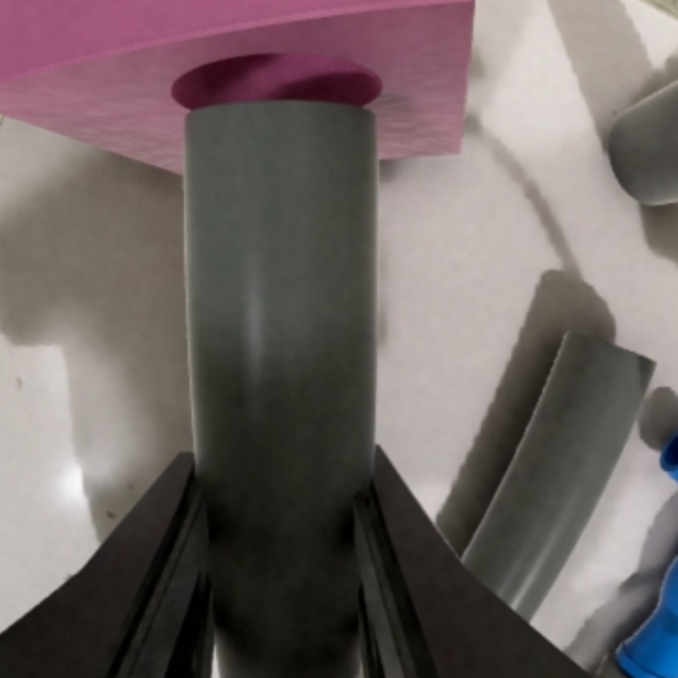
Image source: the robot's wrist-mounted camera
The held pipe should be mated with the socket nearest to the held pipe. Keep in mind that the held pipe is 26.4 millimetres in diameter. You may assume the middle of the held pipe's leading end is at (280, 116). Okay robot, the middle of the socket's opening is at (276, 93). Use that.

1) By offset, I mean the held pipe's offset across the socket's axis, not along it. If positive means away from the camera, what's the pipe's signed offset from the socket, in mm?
-2.3 mm

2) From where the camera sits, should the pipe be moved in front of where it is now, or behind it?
behind

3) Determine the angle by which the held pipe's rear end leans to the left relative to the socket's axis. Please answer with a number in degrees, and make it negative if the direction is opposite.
1

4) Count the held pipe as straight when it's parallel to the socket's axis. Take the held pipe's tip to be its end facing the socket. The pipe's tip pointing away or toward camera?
toward

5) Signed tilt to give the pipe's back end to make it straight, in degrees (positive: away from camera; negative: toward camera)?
-8°

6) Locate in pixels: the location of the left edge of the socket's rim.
(172, 97)

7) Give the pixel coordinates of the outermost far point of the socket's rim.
(277, 121)

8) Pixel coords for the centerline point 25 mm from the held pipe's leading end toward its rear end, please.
(282, 298)

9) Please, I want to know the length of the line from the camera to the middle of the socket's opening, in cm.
7.8 cm

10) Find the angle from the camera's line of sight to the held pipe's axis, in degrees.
81

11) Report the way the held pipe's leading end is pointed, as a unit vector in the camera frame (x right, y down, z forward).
[-0.01, -1.00, -0.01]

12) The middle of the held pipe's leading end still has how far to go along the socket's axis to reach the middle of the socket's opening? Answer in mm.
4.1 mm

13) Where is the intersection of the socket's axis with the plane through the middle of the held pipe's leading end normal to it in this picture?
(277, 121)

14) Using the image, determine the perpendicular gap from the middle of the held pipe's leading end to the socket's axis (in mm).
2.4
